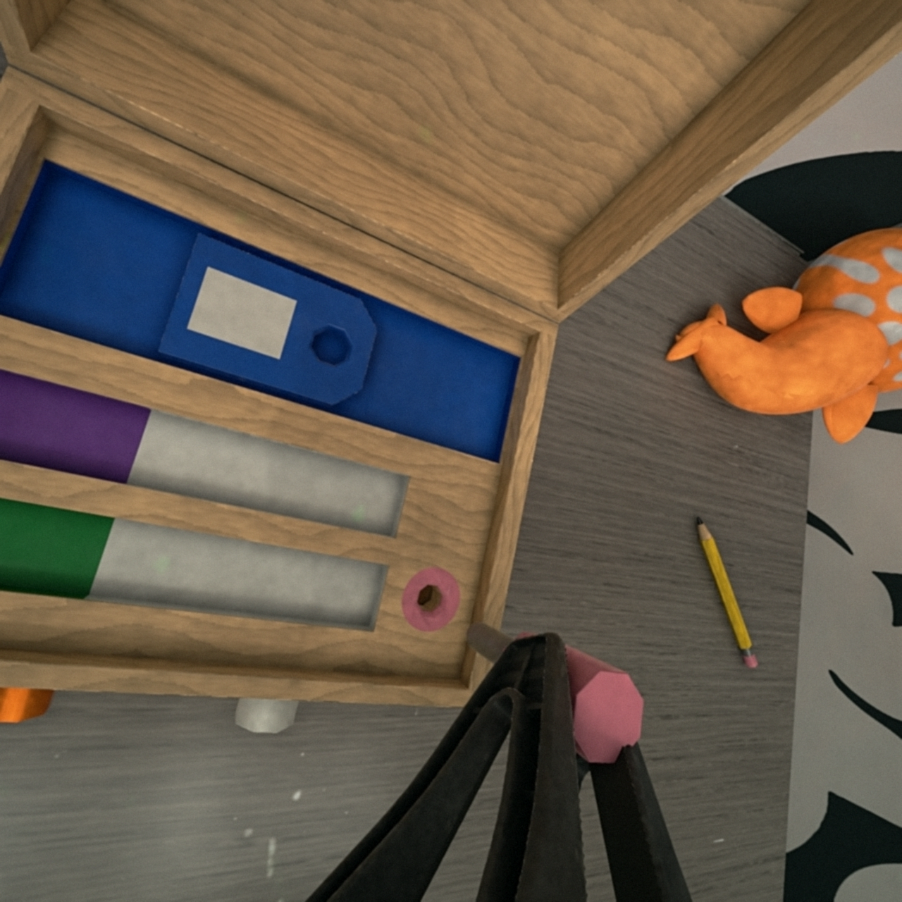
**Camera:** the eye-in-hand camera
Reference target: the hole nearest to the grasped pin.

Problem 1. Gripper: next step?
Swing the grasped pin's tail end 4° right and 4° down in the image, pivoting on its leading end. Shift the grasped pin 2.8 mm left and 4.0 mm up in the image. Then guide it straight in.
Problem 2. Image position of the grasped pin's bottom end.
[473, 632]
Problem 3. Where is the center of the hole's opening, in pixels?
[431, 599]
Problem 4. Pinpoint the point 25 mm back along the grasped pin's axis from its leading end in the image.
[513, 657]
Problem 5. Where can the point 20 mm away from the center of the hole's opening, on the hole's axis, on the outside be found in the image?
[456, 614]
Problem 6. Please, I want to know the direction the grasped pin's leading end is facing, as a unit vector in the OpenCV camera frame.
[-0.35, 0.13, 0.93]
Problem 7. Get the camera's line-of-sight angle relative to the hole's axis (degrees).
27°
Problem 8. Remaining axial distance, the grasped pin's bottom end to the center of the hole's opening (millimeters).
26.1 mm
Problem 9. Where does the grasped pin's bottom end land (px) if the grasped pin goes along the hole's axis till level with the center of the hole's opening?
[439, 609]
